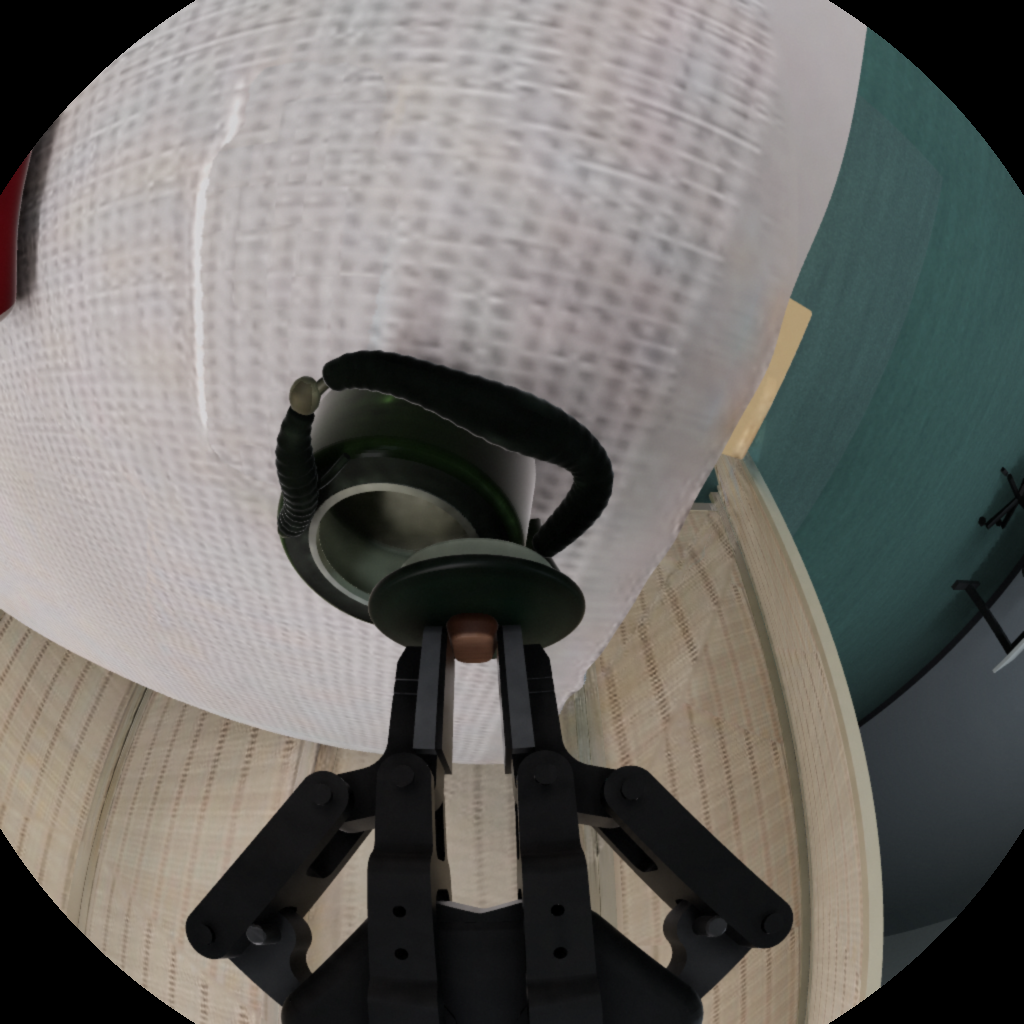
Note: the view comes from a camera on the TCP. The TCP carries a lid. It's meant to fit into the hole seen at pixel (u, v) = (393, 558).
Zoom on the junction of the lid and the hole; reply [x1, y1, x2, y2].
[260, 240, 800, 780]
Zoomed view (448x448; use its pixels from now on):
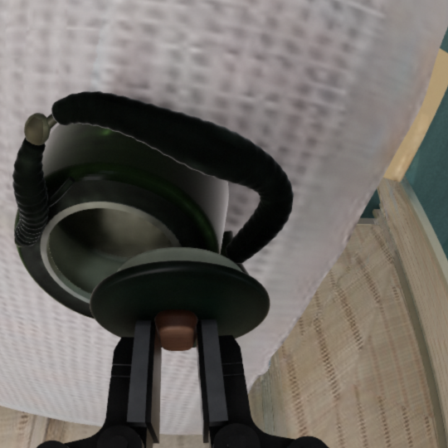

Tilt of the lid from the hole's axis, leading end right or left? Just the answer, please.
Left

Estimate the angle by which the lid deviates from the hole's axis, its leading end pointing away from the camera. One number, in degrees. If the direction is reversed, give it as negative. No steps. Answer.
-11

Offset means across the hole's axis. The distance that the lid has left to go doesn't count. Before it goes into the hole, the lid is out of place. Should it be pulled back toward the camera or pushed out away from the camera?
Pushed out

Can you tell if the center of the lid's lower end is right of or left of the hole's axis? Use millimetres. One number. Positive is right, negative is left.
27

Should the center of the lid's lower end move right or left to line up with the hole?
Left
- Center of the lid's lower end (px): [179, 284]
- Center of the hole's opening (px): [111, 264]
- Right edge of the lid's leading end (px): [241, 289]
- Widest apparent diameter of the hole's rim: 135 px
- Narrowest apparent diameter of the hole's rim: 94 px
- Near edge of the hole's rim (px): [114, 209]
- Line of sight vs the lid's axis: 59°
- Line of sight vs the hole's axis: 47°
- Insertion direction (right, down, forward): [-0.03, -0.62, 0.78]
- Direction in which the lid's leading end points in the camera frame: [-0.05, -0.76, 0.65]
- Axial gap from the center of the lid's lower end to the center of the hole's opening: 12 mm
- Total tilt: 11°
